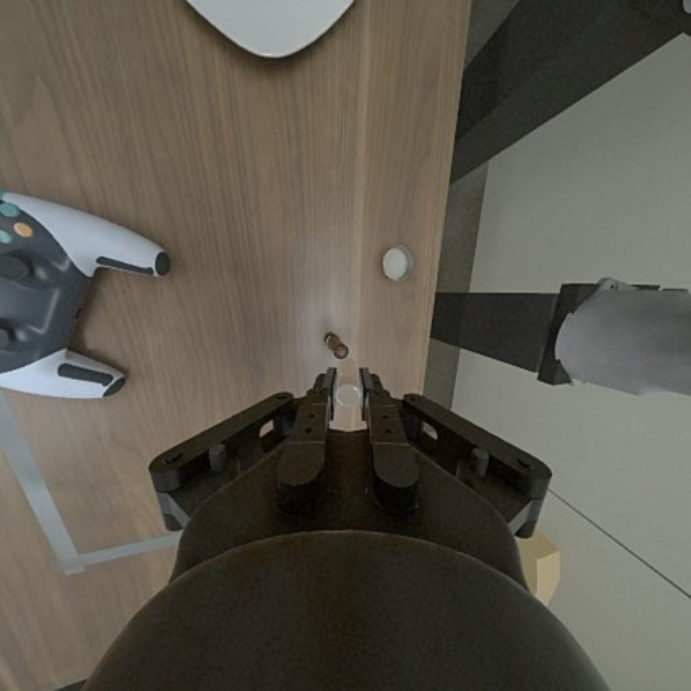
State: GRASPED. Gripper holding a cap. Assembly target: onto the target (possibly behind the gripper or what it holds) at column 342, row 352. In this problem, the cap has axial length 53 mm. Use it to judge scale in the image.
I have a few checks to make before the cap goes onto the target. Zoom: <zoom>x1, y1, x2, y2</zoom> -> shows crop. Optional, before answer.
<zoom>280, 280, 420, 420</zoom>
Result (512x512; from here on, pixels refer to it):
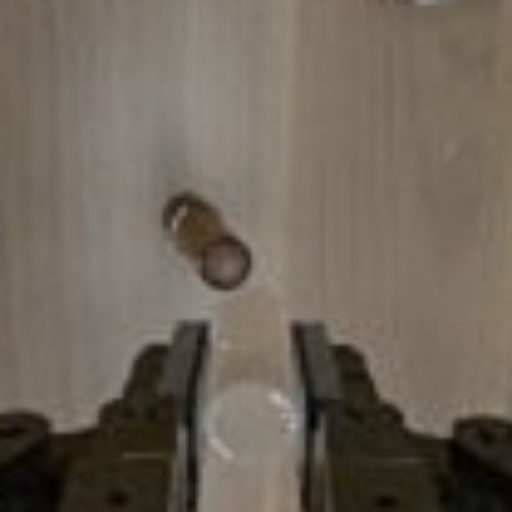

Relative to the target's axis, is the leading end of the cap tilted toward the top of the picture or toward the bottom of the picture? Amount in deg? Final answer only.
1° up

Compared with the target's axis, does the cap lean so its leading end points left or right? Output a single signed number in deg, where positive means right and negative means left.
15

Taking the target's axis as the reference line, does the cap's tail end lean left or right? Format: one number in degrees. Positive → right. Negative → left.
-15

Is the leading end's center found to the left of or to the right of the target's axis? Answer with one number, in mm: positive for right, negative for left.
0.4

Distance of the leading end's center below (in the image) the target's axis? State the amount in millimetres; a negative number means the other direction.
7.7

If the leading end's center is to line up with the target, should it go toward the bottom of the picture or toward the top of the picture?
Up
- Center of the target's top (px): x=229, y=267
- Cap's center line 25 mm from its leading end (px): x=249, y=361
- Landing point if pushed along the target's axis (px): x=230, y=294
